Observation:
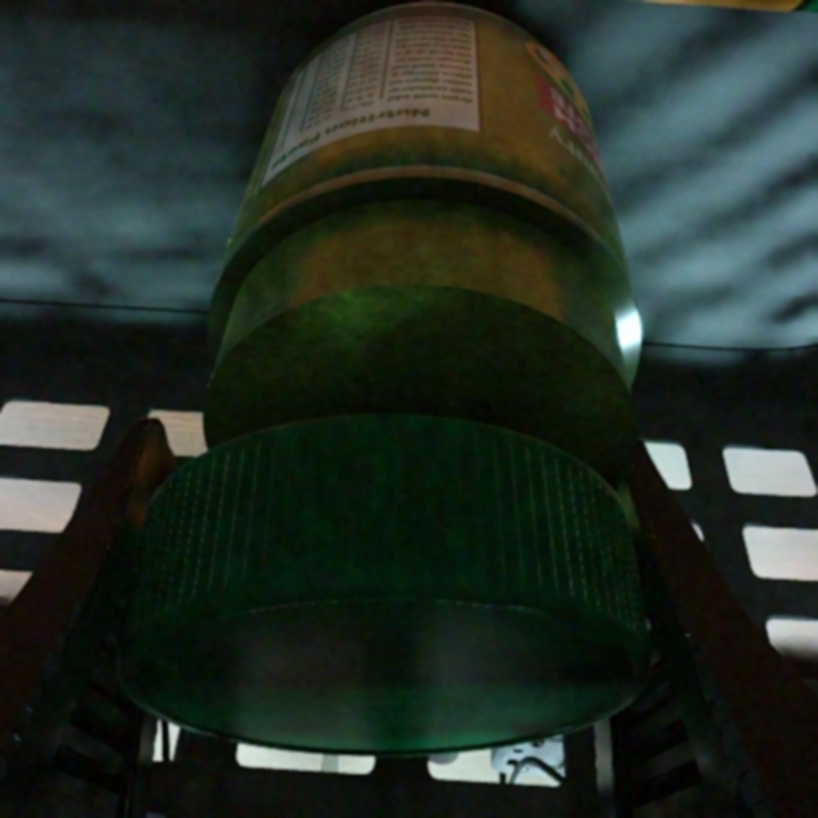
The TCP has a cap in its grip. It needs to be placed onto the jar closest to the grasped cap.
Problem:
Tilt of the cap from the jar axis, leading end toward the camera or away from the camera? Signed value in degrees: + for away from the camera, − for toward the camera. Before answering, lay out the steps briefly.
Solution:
Leading end at (387, 553)
20 mm back along its center line: (386, 697)
If it were straight, that would be at (376, 692)
The difference has a component of 5.4 px away from the camera
At about 3.07 px/mm, that's 5.4 / 3.07 = 1.8 mm
Its back end leans asin(1.8 / 20) = 5° that way, so its leading end points toward the camera
Answer: -5

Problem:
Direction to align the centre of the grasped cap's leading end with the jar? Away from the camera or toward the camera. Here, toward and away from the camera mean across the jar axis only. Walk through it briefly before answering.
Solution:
Leading end at (387, 553), jar at (418, 455)
Gap along the axis ≈ 9.0 mm
Pushed straight on, it lands at (391, 501)
Its miss has a component of 47.6 px away from the camera
Scale that way ≈ 4.14 px/mm
Offset = 47.6 / 4.14 = 11.5 mm
Answer: Toward

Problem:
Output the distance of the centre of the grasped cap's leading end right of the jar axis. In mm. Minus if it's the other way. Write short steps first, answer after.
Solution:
Leading end at (387, 553), jar at (418, 455)
Gap along the axis ≈ 9.0 mm
Pushed straight on, it lands at (391, 501)
Its miss has a component of 24.2 px left
Scale that way ≈ 6.87 px/mm
Offset = 24.2 / 6.87 = 3.5 mm
Answer: -3.5

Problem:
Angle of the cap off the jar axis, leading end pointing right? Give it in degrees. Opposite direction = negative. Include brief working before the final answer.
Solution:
Leading end at (387, 553)
20 mm back along its center line: (386, 697)
If it were straight, that would be at (376, 692)
The difference has a component of 9.3 px right
At about 7.94 px/mm, that's 9.3 / 7.94 = 1.2 mm
Its back end leans asin(1.2 / 20) = 3° that way, so its leading end points left
Answer: -3

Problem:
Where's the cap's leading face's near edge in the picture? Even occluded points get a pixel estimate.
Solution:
(393, 412)

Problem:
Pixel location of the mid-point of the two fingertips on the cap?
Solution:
(391, 451)

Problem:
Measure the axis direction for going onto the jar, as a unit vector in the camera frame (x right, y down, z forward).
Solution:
[0.05, -0.74, 0.67]

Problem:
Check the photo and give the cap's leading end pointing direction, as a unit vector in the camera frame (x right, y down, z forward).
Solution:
[-0.01, -0.80, 0.60]

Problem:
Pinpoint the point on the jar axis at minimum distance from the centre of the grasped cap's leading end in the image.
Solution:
(415, 508)
